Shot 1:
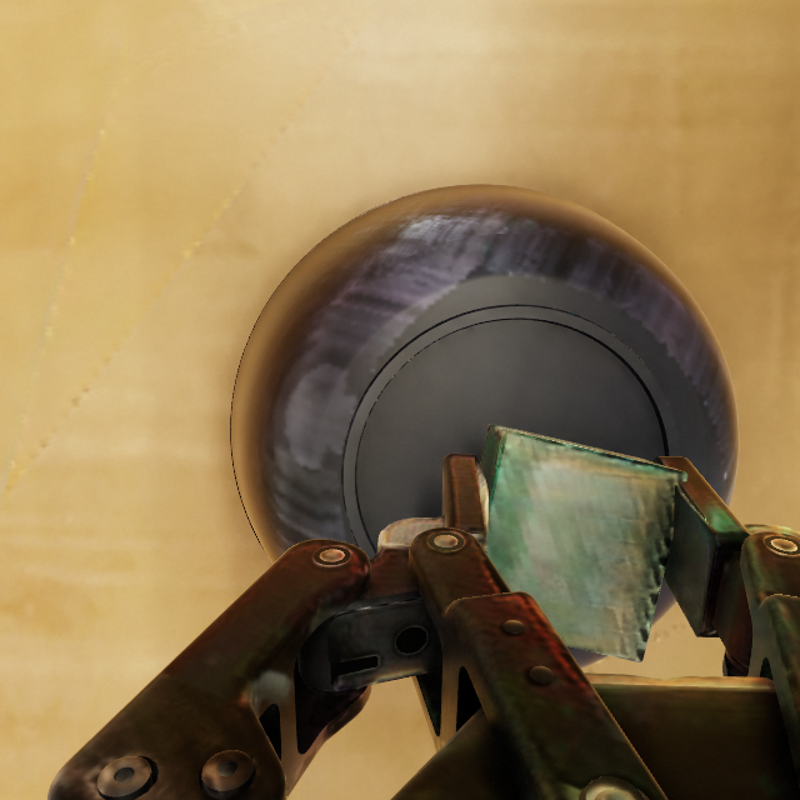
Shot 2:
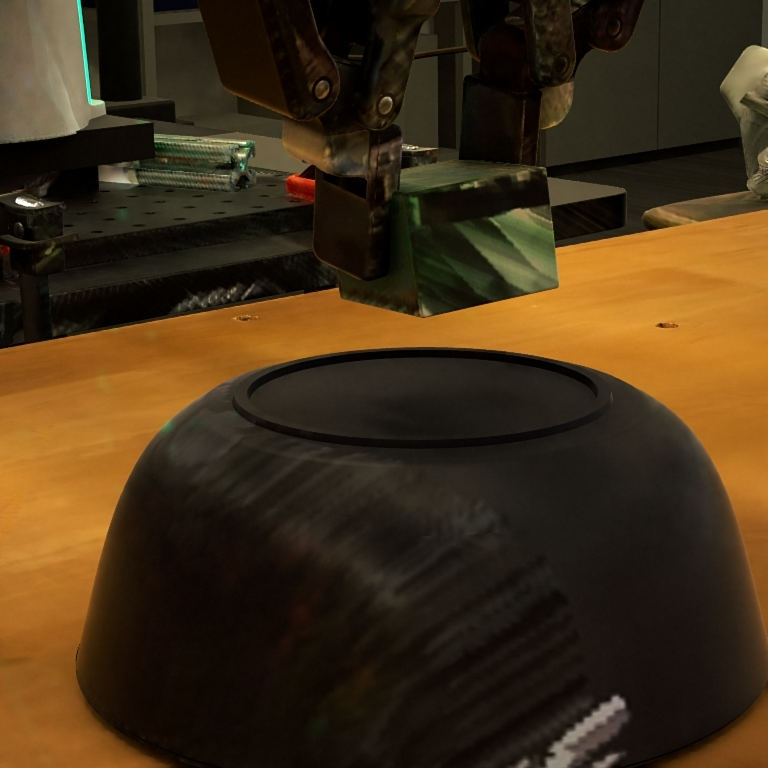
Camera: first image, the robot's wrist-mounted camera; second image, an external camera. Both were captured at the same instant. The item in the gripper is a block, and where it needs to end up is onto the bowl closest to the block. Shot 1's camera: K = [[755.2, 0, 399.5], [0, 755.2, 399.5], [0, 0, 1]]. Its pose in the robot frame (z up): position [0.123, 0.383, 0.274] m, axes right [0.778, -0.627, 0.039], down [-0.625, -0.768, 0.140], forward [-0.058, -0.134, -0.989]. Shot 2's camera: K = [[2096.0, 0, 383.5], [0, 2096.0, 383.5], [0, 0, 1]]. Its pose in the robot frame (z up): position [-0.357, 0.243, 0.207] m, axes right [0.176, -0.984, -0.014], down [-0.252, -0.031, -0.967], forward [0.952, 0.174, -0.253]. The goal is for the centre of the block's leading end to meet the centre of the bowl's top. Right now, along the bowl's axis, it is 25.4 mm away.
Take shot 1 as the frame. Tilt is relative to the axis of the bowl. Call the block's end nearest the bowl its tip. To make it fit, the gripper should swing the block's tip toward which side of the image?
Left

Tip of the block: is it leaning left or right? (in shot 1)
Right.

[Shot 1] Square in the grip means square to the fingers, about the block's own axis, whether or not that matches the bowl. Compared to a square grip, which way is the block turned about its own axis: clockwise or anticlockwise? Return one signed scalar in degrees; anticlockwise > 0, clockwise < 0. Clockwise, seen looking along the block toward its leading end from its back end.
-11.5

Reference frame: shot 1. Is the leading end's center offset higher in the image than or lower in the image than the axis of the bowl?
Lower

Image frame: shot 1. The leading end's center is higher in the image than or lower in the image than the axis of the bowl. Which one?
Lower

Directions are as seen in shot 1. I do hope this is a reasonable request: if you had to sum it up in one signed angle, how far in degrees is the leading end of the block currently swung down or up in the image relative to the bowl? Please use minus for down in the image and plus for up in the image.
-5.2°

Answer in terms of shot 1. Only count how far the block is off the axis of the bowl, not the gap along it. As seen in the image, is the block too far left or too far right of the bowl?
Too far right

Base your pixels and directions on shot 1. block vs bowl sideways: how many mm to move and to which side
5 mm, left
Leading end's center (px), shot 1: (547, 522)
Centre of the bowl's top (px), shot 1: (507, 475)
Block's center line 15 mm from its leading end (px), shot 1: (559, 536)
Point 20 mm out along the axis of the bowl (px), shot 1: (522, 495)
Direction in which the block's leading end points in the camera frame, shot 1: [0.02, -0.05, 1.00]
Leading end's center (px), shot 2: (448, 294)
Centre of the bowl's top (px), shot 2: (419, 397)
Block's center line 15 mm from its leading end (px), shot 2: (441, 231)
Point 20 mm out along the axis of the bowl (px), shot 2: (418, 316)
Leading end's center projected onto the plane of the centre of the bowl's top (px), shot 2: (448, 398)
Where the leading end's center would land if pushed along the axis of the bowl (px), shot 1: (525, 493)

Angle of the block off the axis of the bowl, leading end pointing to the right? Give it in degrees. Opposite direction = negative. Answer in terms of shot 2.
6.0
